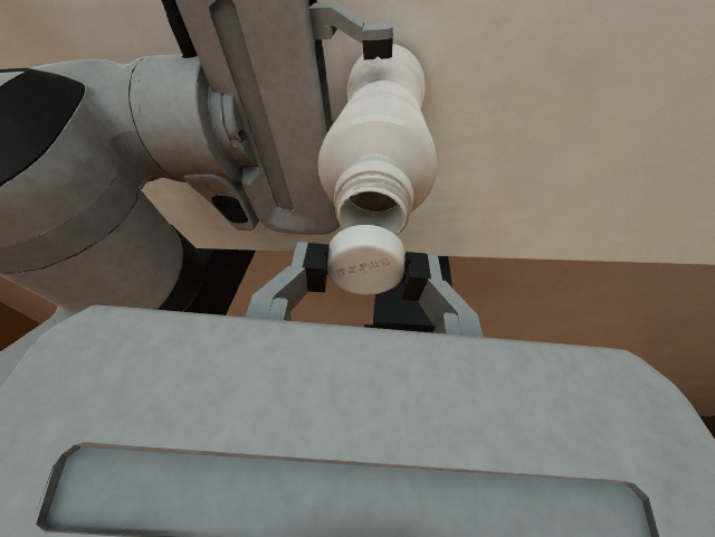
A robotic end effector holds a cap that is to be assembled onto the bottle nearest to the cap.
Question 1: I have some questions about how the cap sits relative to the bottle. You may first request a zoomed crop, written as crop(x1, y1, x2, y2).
crop(280, 140, 450, 310)
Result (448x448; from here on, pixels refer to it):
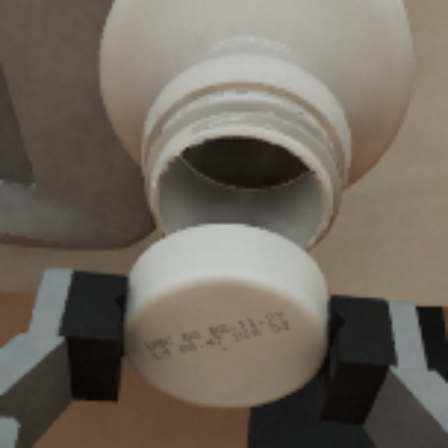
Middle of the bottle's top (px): (239, 209)
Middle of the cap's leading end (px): (226, 299)
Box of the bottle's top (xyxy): [148, 129, 333, 275]
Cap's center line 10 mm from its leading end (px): (224, 338)
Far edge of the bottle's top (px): (231, 274)
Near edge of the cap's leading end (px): (234, 222)
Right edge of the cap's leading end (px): (325, 307)
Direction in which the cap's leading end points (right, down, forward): [0.05, -0.75, 0.66]
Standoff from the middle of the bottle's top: 5.9 mm
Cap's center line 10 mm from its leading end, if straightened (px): (221, 339)
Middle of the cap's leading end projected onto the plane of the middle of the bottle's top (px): (228, 278)
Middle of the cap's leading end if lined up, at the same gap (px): (236, 230)

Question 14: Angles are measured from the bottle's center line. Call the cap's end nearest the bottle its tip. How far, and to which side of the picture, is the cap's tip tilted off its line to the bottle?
3° to the left

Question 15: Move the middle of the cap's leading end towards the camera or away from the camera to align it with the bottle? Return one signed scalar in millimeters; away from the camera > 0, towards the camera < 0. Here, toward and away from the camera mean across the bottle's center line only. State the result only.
-17.8

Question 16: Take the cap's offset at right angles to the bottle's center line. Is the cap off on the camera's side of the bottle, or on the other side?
the other side
